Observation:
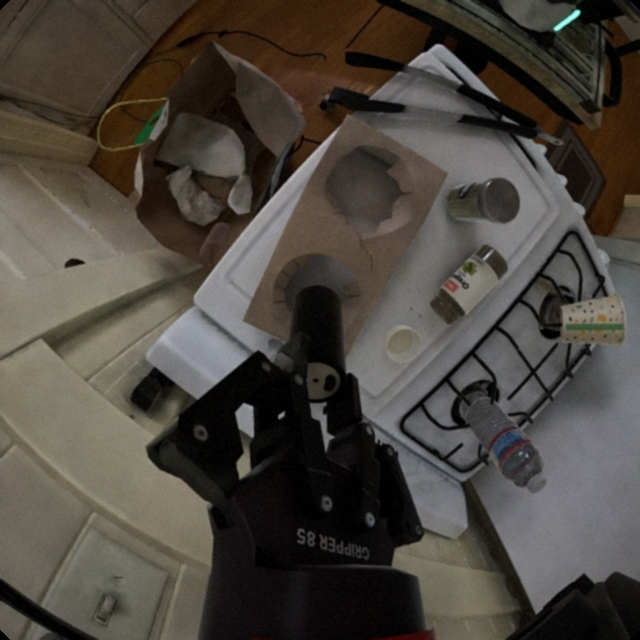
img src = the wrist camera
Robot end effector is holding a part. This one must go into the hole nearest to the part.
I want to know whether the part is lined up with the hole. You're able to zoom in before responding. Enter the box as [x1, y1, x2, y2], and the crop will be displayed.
[220, 220, 410, 410]
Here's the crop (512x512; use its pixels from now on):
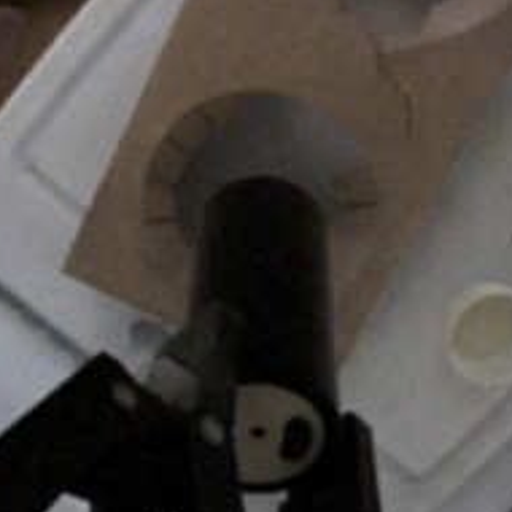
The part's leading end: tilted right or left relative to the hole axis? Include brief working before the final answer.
Leading end at (262, 233)
50 mm back along its center line: (259, 327)
If it were straight, that would be at (265, 286)
The difference has a component of 5.9 px left
At about 3.94 px/mm, that's 5.9 / 3.94 = 1.5 mm
Its back end leans asin(1.5 / 50) = 2° that way, so its leading end points right
Final answer: Right
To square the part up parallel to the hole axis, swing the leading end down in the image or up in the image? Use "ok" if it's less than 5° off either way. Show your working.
Leading end at (262, 233)
50 mm back along its center line: (259, 327)
If it were straight, that would be at (265, 286)
The difference has a component of 42.5 px down in the image
At about 3.69 px/mm, that's 42.5 / 3.69 = 11.5 mm
Its back end leans asin(11.5 / 50) = 13° that way, so its leading end points up in the image
Final answer: Down
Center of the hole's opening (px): (262, 210)
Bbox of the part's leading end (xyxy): [197, 174, 328, 289]
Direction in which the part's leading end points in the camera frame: [0.01, -0.52, 0.86]
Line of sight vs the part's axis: 29°
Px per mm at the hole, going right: 2.9
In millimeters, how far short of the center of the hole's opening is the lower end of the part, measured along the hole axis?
Hard to tell from nearly end-on: probably 10 to 39 mm. A side view would settle it.
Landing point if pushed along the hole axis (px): (261, 213)
